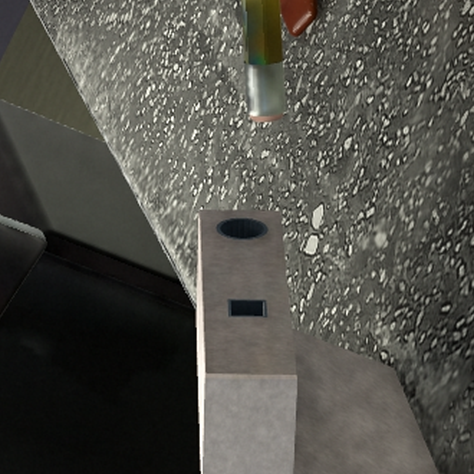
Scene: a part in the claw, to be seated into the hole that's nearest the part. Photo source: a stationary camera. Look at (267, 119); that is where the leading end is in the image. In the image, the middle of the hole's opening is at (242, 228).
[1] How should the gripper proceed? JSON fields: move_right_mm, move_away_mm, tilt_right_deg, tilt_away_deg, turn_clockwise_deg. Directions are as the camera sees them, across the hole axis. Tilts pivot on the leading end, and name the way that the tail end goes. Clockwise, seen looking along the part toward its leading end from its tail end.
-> {"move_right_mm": -4.2, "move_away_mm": -1.5, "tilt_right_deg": 5, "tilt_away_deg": -9, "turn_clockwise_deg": 0}
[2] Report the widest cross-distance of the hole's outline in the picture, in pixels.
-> 44
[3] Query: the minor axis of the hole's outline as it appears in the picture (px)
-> 19
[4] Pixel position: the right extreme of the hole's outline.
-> (264, 229)
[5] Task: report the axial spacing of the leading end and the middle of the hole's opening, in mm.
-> 22.7
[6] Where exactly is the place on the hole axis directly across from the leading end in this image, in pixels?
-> (245, 121)
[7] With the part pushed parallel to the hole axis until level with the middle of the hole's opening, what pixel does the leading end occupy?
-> (263, 226)
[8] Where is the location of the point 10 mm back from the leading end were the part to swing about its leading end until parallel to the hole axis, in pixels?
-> (268, 71)
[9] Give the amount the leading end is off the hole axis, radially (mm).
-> 4.4
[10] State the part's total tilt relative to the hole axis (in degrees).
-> 10
